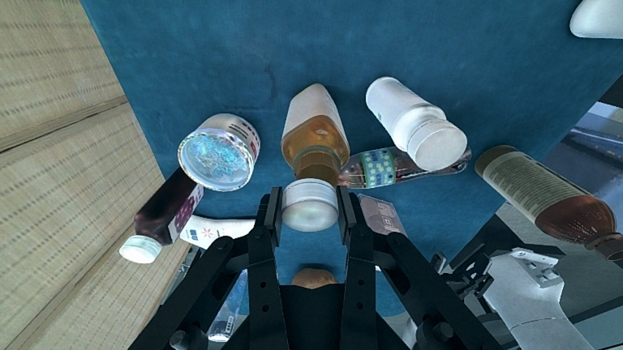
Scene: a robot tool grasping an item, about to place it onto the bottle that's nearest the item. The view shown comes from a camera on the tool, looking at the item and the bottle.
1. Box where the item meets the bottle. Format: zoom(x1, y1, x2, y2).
zoom(260, 130, 360, 230)
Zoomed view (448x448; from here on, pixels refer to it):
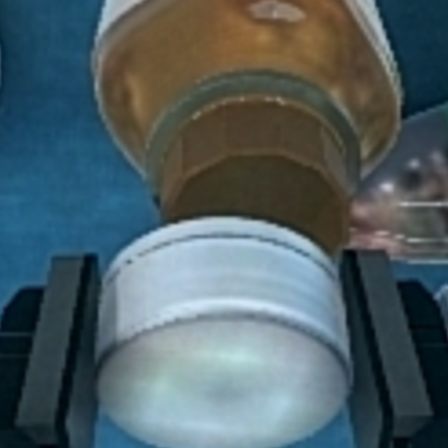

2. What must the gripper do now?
Tilt the item's rear end 7° toward the viewer, pivoting on its leading end. Shift the item 6.6 mm to the right and 3.7 mm toward the viewer. Then push it straight on.

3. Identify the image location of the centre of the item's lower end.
(221, 299)

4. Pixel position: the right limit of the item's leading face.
(341, 296)

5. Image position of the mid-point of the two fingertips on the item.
(220, 312)

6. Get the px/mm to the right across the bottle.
5.5

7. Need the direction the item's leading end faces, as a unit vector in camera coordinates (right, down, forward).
[-0.02, -0.71, 0.71]

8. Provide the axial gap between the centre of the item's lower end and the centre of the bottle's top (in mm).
15.3 mm

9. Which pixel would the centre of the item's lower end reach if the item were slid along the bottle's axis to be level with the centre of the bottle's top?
(221, 242)
